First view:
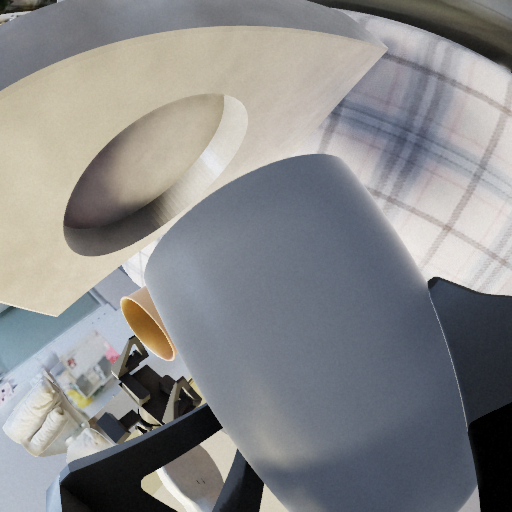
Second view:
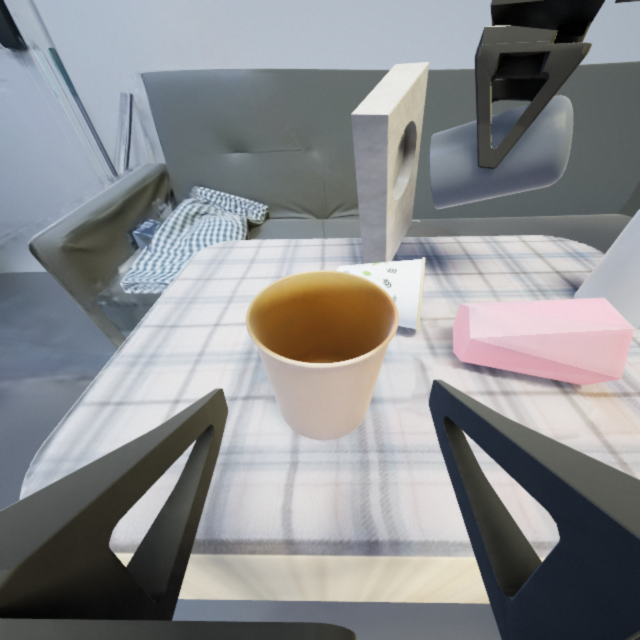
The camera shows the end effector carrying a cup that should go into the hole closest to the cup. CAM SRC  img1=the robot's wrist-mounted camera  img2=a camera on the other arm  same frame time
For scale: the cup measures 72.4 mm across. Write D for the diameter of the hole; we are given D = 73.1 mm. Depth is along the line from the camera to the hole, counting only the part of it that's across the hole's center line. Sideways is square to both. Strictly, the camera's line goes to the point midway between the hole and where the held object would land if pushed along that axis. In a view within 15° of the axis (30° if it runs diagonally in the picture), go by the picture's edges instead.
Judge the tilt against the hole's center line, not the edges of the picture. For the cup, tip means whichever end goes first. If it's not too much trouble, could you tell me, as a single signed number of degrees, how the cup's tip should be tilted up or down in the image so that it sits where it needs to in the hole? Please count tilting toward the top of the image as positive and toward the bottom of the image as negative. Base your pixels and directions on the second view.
+19°

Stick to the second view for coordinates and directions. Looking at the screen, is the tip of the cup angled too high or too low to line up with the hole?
Too low

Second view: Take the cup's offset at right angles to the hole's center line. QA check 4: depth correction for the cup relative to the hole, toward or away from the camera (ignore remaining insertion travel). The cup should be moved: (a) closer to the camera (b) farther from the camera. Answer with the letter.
a
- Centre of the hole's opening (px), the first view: (163,185)
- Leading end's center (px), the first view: (254,238)
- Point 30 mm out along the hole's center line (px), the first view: (220,254)
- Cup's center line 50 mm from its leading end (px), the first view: (336,376)
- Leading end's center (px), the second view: (436,173)
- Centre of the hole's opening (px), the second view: (404,163)
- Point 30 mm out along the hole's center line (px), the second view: (433,165)
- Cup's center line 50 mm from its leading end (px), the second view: (491,159)
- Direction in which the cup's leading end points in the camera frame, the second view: [-0.84, -0.02, 0.54]
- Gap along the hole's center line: 33.1 mm
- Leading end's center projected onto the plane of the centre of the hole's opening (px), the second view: (405,170)
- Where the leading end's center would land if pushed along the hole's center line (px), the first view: (191,163)

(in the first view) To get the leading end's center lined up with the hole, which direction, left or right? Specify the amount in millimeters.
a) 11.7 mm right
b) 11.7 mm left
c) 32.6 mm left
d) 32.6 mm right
b

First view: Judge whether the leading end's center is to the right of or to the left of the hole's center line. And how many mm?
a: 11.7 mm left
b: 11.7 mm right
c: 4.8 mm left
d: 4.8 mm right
b
